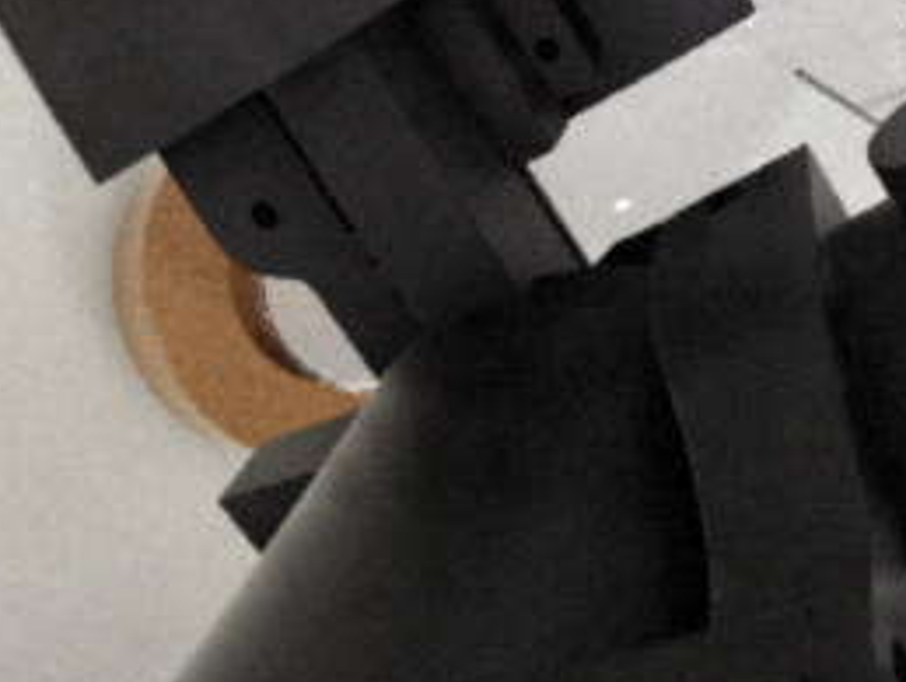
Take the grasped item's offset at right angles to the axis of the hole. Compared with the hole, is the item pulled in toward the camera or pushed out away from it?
Pulled in

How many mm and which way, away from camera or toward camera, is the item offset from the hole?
7.3 mm toward the camera.

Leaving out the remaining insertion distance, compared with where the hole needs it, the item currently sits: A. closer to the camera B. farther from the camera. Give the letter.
A

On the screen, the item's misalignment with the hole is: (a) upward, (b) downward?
(b) downward

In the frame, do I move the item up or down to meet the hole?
up
